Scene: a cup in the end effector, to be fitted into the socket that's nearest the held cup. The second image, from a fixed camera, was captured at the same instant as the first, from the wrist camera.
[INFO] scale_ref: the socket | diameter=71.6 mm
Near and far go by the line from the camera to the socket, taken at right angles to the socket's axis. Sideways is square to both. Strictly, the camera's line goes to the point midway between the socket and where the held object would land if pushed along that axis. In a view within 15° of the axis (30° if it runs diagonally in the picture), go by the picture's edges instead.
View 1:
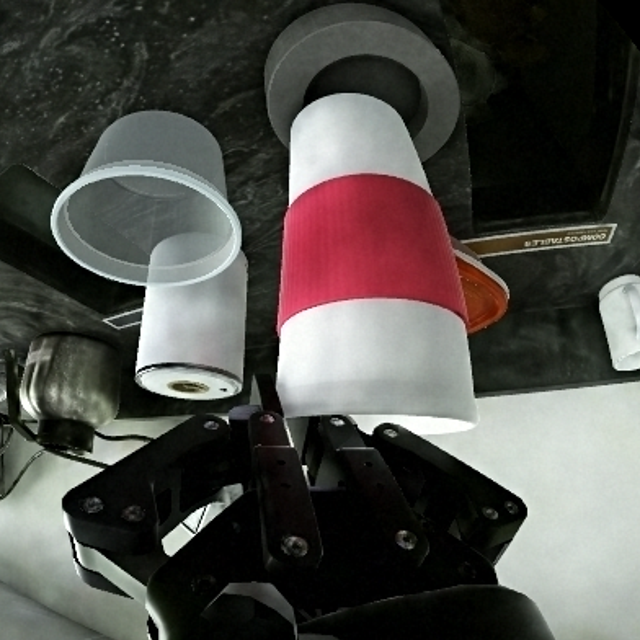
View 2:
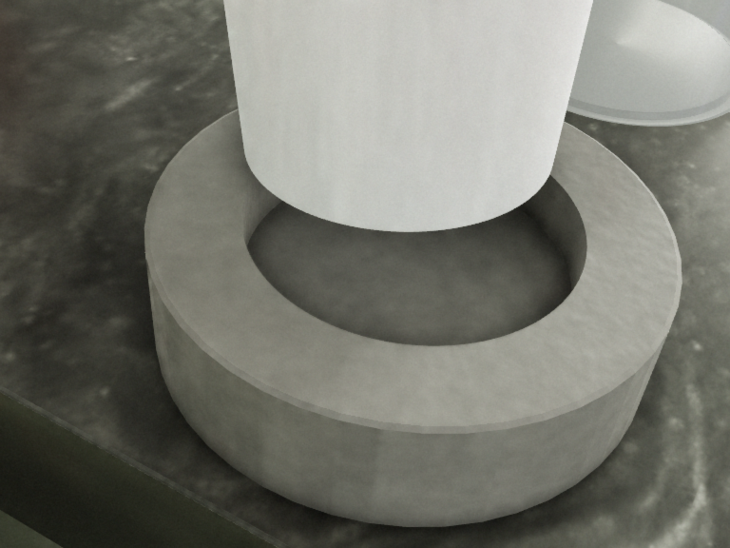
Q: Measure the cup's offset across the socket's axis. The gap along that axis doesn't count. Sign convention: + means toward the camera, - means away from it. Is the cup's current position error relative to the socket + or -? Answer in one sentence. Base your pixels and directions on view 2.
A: The error is -.
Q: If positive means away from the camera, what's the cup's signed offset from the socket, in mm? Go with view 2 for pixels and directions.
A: +19.6 mm
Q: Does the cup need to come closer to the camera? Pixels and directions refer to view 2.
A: Yes.
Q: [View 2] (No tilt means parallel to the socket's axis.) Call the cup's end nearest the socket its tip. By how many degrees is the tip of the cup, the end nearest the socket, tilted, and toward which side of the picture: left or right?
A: 3.2° to the right
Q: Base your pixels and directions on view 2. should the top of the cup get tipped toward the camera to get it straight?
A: yes
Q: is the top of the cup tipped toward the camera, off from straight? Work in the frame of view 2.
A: no
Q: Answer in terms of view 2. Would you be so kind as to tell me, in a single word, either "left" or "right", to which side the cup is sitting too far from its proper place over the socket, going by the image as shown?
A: left
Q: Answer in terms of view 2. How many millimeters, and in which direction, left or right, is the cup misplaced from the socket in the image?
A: 5.4 mm, left
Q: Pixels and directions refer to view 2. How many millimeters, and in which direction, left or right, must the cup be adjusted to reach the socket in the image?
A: 5.4 mm, right
